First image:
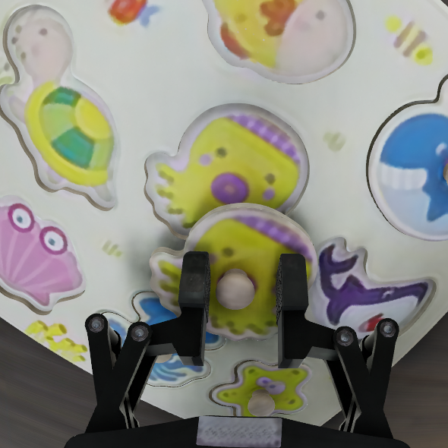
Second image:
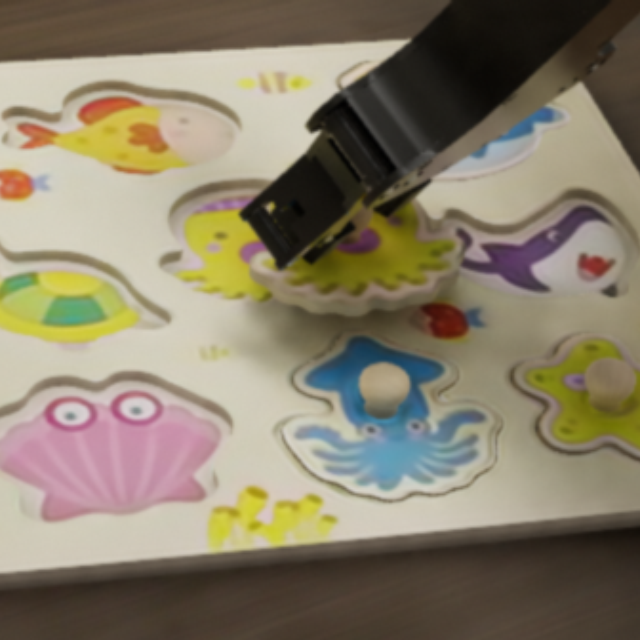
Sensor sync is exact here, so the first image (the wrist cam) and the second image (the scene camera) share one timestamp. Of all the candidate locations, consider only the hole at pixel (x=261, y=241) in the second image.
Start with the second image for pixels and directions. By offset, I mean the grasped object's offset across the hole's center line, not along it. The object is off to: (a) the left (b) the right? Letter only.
b

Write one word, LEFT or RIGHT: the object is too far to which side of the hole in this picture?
RIGHT

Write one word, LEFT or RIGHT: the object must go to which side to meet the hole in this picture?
LEFT

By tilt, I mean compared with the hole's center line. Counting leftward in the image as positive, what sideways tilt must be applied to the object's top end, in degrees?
2°

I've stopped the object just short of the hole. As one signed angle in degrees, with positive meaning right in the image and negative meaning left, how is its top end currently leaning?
2°

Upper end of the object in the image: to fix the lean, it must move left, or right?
left

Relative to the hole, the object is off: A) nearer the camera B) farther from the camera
A

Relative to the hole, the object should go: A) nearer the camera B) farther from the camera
B

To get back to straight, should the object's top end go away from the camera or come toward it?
Away

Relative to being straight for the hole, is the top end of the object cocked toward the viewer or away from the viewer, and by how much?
Toward the viewer, 3°

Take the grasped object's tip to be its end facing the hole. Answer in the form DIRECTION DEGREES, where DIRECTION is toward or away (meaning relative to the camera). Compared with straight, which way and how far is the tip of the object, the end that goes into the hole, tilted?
away 3
